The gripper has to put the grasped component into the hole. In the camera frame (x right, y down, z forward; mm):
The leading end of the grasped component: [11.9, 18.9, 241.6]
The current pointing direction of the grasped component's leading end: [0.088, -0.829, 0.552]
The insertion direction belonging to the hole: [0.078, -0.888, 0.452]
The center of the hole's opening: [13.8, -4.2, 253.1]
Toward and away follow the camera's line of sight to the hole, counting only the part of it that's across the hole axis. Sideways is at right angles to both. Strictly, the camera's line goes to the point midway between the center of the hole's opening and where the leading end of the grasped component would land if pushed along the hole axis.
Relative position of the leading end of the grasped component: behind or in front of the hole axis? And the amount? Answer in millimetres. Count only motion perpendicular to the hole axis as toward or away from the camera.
0 mm
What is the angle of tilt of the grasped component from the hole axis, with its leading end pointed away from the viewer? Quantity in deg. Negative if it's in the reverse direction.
+6.6
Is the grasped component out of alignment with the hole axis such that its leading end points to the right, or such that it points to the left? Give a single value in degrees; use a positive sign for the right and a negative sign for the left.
+0.5
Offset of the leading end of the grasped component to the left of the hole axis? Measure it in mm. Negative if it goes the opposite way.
0
